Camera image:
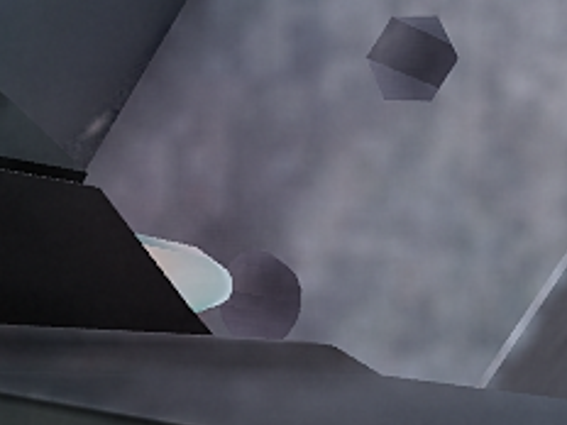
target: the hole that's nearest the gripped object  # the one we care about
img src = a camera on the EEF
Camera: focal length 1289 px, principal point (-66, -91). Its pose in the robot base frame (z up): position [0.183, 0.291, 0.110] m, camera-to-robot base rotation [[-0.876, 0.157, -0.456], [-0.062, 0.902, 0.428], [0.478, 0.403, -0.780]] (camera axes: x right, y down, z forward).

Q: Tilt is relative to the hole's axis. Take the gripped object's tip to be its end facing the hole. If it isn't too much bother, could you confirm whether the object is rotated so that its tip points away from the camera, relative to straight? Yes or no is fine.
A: No

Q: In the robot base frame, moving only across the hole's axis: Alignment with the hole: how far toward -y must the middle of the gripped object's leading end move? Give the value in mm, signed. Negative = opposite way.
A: +0.7

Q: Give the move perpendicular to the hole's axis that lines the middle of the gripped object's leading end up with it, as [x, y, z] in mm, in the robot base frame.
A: [-0.4, -0.7, 2.3]

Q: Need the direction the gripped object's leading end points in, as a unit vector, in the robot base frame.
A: [-0.89, 0.45, 0.07]

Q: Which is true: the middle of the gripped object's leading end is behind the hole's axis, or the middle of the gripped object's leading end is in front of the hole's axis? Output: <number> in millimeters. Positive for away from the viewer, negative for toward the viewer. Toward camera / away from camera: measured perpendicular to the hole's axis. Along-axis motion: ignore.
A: +2.4

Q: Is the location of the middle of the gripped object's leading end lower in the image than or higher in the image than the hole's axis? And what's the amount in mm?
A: Higher, 0.4 mm

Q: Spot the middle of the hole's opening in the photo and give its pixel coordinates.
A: (259, 297)

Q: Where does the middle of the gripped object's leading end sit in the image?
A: (218, 285)

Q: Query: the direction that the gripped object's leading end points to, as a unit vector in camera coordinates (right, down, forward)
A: [0.78, 0.29, 0.55]

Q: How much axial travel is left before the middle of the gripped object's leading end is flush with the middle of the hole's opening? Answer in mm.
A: 4.5 mm

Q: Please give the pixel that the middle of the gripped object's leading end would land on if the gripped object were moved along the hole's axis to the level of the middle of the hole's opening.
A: (242, 290)

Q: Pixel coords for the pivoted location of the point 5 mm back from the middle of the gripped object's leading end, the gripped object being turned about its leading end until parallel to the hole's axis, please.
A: (191, 280)

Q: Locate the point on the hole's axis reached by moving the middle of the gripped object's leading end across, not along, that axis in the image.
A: (235, 292)
